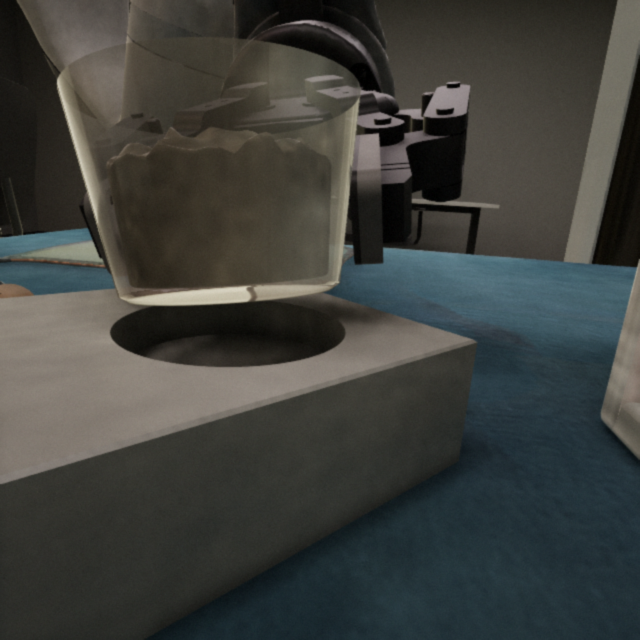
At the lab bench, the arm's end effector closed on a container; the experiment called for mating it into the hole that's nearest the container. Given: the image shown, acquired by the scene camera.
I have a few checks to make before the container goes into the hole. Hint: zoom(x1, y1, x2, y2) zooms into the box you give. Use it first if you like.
zoom(90, 0, 480, 390)
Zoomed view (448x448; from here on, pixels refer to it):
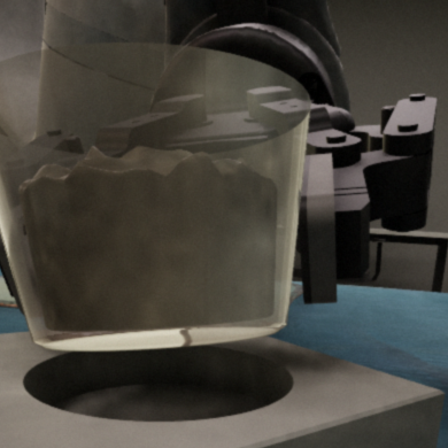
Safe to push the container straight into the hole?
No. Tilt the container's back end 5° right and 8° closer to the camera, pivoting on its bottom. Then guide it straight in.
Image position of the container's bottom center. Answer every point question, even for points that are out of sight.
[165, 337]
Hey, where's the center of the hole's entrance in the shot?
[164, 373]
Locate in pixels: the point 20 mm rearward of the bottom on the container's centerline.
[156, 231]
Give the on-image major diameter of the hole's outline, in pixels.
270
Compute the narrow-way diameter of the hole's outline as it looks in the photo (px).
78
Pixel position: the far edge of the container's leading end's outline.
[166, 329]
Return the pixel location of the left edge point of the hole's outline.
[27, 372]
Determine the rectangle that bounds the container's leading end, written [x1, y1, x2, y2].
[33, 326, 287, 353]
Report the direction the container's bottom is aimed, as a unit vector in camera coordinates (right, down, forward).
[0.05, 0.99, 0.15]
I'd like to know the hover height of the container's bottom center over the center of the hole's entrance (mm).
7
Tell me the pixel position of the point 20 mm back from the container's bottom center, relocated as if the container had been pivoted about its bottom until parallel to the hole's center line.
[166, 230]
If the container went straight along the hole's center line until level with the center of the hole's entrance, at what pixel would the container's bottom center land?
[165, 373]
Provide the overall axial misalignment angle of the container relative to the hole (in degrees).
10
